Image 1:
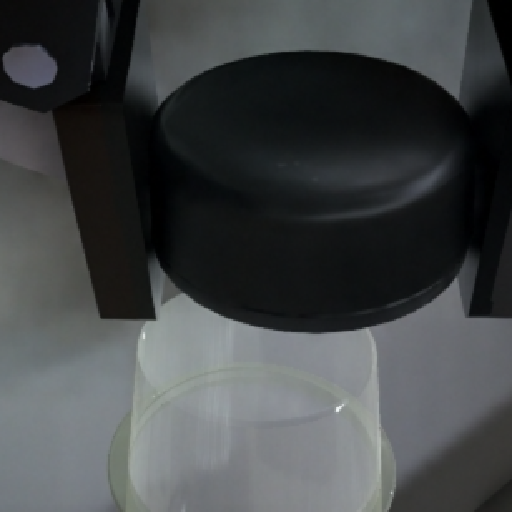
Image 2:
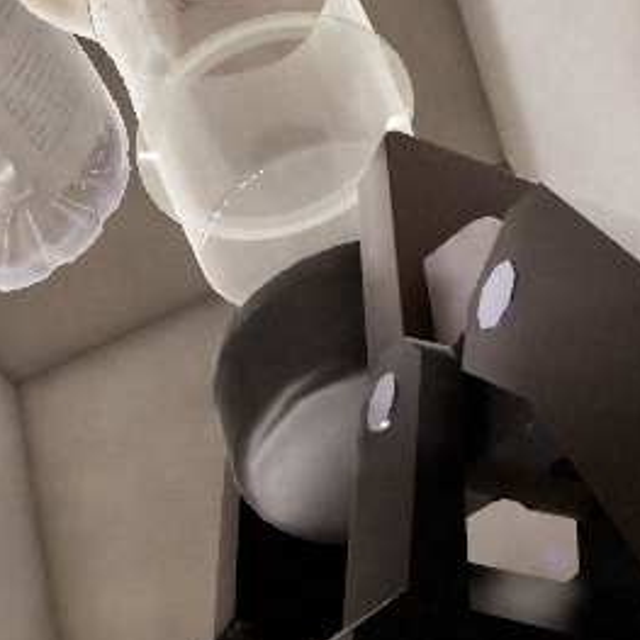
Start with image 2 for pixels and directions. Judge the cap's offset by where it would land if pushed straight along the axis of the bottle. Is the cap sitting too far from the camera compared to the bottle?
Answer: Yes
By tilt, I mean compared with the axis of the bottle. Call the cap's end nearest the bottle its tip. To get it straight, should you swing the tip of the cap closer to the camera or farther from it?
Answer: closer
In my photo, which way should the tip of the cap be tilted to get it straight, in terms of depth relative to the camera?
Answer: Toward the camera
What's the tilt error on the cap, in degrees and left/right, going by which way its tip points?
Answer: 4° right
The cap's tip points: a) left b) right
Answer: b
